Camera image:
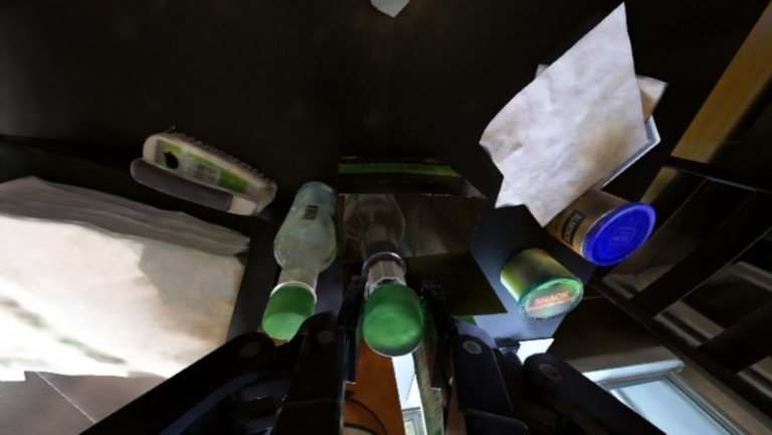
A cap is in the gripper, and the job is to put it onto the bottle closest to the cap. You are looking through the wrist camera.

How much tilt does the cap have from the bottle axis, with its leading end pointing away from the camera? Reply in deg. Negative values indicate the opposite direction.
12.7
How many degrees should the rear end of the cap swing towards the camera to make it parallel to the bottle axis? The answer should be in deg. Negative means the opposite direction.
-12.7
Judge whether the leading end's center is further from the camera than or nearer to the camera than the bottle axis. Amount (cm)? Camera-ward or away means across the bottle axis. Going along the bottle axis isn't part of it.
nearer, 0.47 cm
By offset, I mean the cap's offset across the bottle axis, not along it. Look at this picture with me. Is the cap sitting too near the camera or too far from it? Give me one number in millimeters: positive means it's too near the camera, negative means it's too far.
+4.7 mm
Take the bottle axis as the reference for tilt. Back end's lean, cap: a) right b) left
b
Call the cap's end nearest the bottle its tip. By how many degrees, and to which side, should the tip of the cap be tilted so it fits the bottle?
8.3° to the left
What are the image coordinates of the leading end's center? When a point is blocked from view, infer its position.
[393, 306]
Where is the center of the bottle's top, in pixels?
[388, 290]
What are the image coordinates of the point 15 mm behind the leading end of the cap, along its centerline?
[393, 331]
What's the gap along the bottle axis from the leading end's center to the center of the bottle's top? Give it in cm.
1.45 cm
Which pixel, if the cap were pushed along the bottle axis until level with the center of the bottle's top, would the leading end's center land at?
[388, 284]
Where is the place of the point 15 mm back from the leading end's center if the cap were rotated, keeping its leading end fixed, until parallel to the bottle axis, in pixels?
[400, 336]
